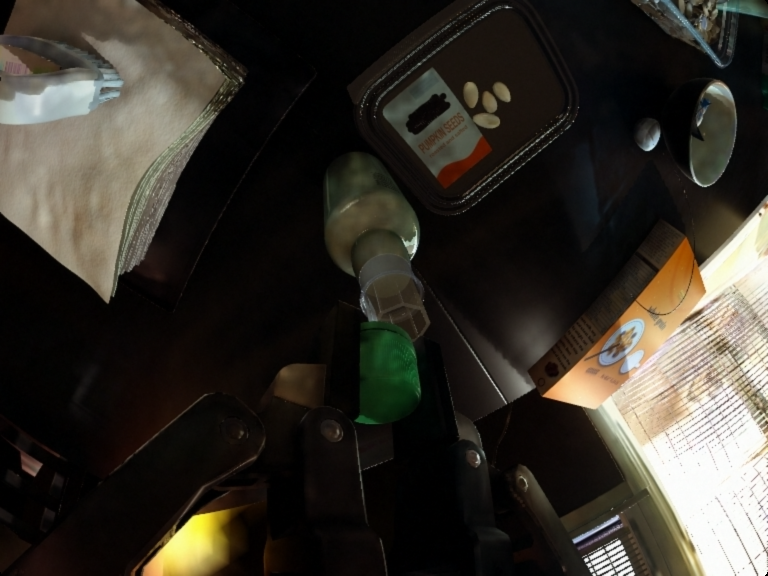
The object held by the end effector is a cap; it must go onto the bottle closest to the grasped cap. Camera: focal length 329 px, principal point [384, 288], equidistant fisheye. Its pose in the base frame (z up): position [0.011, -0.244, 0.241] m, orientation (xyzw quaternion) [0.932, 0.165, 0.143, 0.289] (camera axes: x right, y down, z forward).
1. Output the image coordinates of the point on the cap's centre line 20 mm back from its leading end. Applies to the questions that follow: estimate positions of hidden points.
[376, 400]
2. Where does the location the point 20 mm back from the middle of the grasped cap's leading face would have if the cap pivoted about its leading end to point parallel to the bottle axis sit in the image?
[384, 400]
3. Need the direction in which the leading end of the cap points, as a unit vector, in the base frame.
[0.11, 0.04, -0.99]
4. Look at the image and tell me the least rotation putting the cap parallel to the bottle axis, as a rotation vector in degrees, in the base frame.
[-2, 6, 0]
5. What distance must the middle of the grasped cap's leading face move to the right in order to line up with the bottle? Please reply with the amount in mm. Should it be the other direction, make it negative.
10
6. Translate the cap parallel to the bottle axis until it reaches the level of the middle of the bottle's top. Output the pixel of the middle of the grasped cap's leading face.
[370, 333]
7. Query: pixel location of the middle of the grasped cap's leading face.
[374, 349]
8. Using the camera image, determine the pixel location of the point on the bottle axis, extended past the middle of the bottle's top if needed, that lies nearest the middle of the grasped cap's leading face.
[405, 341]
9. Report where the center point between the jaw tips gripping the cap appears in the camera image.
[374, 340]
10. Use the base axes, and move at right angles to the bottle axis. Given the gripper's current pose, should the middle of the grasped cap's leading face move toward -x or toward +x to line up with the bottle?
+x
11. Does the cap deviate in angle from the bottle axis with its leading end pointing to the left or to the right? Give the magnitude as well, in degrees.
Right, 6°
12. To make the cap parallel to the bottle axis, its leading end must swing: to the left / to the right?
Left
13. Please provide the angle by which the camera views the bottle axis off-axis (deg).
45°
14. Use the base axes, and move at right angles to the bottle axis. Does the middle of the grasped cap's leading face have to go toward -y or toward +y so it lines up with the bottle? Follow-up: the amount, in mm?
+y, 6 mm
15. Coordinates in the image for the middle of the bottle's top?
[401, 326]
